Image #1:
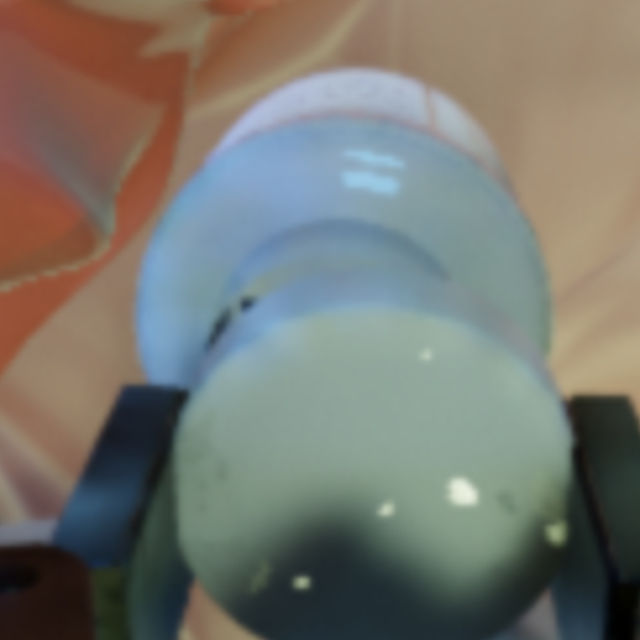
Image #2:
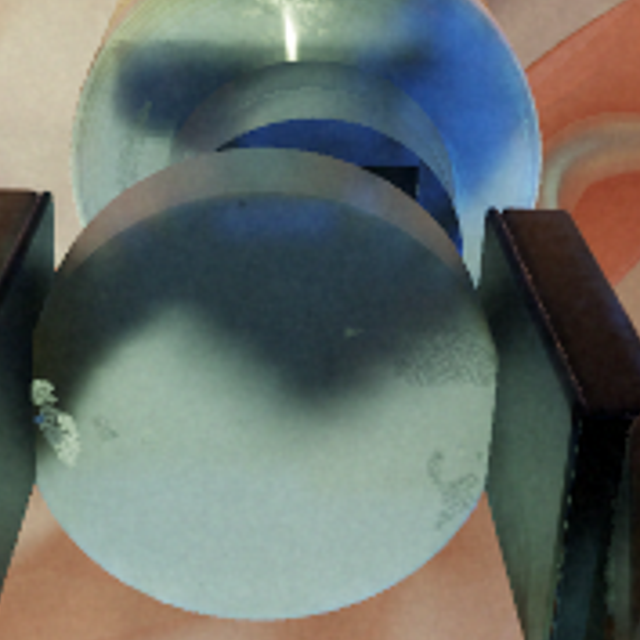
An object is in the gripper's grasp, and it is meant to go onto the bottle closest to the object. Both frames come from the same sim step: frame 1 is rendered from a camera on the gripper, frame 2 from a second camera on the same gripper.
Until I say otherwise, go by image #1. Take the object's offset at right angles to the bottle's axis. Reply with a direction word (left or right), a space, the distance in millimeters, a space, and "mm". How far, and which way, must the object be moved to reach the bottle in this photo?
left 5 mm
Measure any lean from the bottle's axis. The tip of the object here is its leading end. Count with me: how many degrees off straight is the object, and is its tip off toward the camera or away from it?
3 degrees, toward the camera.
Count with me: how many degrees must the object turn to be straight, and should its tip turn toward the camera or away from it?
3 degrees, away from the camera.
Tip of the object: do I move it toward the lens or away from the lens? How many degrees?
Away from the lens, 3°
